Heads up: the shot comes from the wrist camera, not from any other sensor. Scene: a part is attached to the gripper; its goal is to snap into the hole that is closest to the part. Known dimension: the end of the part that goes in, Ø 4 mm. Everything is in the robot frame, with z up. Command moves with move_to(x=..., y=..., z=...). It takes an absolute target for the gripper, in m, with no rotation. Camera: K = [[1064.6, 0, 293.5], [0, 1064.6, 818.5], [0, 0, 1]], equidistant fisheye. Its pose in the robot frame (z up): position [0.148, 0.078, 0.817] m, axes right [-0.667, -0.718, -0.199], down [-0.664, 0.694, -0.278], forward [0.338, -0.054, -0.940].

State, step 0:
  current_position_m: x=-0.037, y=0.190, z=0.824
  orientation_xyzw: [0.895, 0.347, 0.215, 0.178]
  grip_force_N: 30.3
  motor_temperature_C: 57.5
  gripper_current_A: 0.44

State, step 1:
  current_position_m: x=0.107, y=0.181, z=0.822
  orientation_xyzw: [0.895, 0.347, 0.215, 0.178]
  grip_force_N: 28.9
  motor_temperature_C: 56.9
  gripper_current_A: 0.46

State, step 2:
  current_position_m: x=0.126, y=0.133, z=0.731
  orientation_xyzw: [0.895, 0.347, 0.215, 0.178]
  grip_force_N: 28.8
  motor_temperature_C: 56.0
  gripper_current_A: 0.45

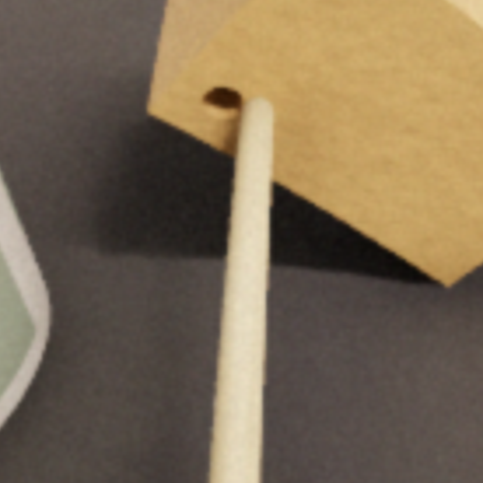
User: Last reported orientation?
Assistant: [0.895, 0.347, 0.215, 0.178]
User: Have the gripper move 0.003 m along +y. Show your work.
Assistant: Now at x=0.126, y=0.133, z=0.731
Move by x=0.000, y=0.003, z=0.000
x: 0.126 + 0.000 = 0.126
y: 0.133 + 0.003 = 0.136
z: 0.731 + 0.000 = 0.731
So: move_to(x=0.126, y=0.136, z=0.731)
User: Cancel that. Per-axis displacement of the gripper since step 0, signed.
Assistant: x=0.163, y=-0.057, z=-0.093
